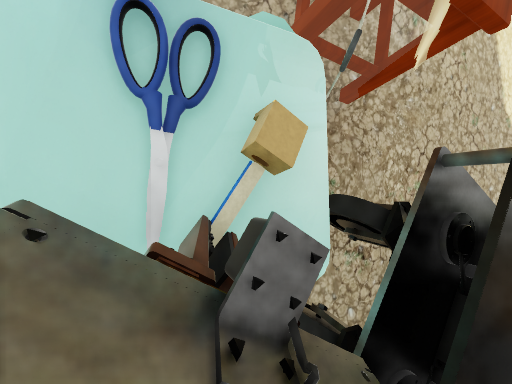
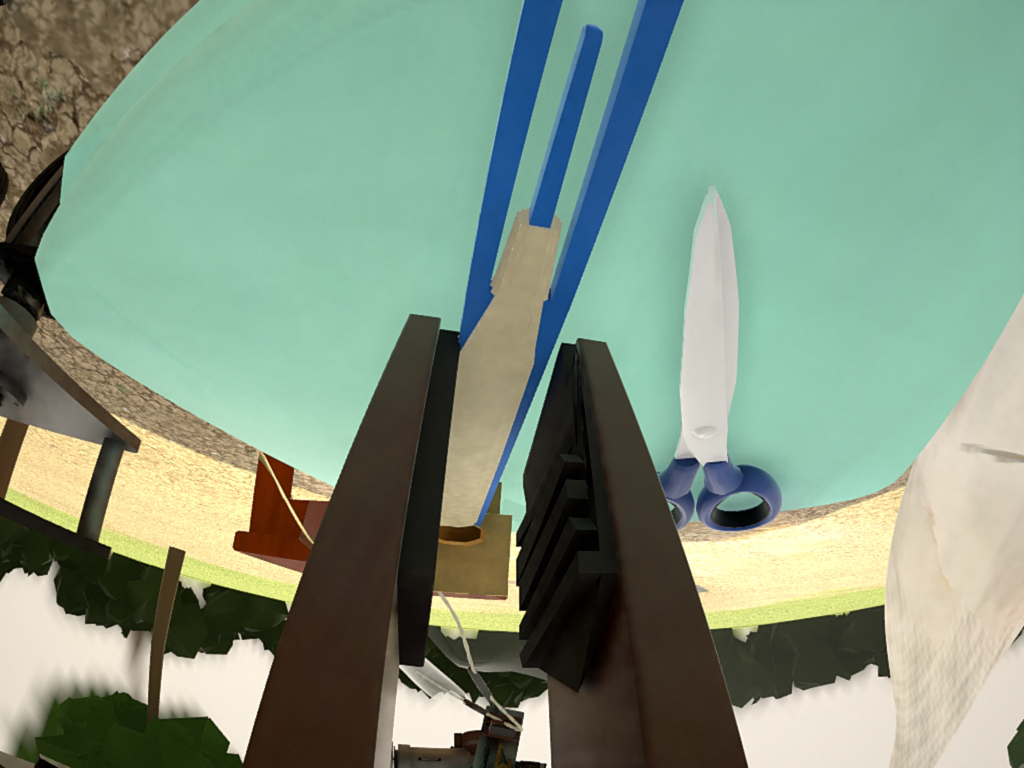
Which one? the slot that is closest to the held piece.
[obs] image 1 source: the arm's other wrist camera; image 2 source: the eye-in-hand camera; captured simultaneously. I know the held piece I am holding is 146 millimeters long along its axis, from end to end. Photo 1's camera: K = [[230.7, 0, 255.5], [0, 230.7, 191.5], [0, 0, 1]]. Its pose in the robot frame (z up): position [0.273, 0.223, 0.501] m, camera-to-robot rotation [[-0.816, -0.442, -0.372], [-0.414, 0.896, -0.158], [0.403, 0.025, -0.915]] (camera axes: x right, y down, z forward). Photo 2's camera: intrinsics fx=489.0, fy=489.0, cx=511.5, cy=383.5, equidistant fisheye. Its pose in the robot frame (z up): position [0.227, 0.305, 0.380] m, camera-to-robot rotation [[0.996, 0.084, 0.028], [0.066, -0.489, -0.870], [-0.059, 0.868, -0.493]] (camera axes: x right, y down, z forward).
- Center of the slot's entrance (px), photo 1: (260, 160)
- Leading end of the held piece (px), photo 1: (258, 164)
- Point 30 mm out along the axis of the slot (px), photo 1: (243, 197)
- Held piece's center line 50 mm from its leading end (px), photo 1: (219, 224)
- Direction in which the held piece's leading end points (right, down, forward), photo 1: [0.53, -0.84, 0.12]
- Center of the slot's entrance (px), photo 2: (458, 533)
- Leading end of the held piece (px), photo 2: (455, 521)
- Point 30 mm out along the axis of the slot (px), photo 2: (460, 537)
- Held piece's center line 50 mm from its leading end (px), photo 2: (478, 433)
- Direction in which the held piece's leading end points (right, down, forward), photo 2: [-0.18, 0.55, 0.82]
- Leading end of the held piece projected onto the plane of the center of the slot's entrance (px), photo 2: (455, 521)
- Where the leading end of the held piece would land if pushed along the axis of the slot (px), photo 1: (259, 162)
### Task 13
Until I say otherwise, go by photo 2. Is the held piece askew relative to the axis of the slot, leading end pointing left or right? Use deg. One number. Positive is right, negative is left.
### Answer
-4
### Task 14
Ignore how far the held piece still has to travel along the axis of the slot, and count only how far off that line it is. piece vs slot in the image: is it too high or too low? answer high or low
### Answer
high
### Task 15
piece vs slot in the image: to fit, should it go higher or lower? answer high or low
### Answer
low
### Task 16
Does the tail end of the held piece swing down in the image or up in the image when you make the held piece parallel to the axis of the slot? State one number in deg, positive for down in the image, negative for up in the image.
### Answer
+17
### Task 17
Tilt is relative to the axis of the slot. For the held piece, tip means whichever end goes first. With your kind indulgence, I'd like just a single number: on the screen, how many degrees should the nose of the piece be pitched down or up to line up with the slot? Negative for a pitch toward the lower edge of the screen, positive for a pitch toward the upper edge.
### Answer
+17°
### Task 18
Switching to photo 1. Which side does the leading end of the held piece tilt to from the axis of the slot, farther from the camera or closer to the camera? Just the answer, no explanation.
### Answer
Closer
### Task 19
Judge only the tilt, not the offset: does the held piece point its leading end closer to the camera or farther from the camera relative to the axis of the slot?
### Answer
Closer
